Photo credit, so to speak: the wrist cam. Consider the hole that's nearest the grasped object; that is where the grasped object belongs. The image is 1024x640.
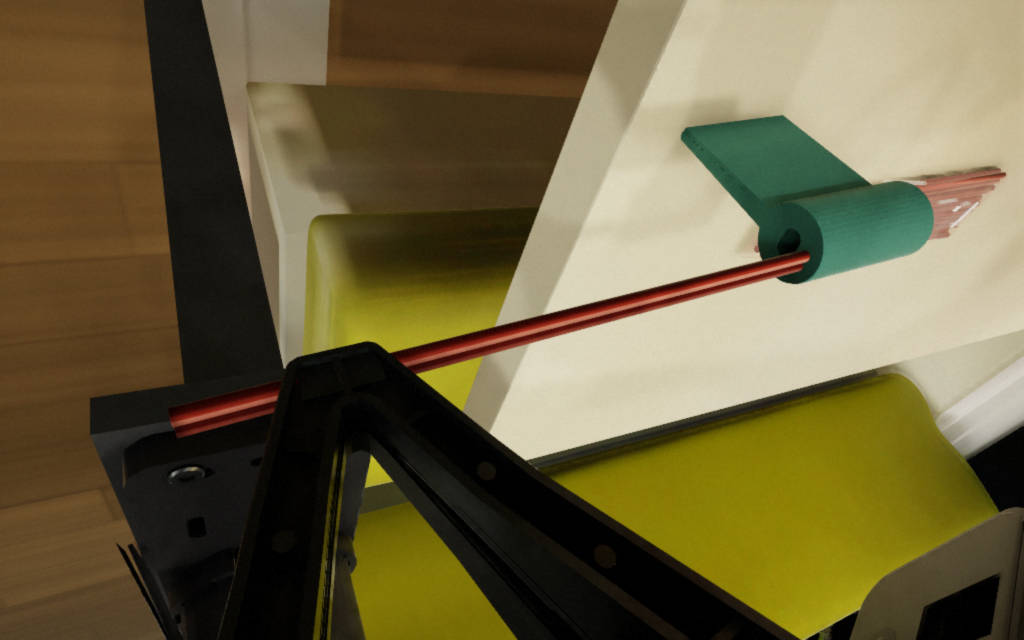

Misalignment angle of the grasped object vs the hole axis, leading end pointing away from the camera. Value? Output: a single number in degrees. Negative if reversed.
4

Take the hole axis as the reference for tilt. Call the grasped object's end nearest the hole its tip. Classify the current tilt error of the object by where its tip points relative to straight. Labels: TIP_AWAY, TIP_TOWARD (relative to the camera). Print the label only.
TIP_AWAY

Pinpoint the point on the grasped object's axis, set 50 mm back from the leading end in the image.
(628,305)

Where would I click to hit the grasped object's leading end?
(801,260)

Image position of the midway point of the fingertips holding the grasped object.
(344,374)

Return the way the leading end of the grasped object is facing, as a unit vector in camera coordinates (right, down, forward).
[0.88, -0.22, 0.42]

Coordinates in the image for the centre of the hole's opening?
(788,243)

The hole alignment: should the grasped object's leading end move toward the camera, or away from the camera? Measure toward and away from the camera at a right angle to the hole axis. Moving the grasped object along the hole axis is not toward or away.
away

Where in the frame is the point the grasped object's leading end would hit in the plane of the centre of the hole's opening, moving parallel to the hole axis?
(806,259)
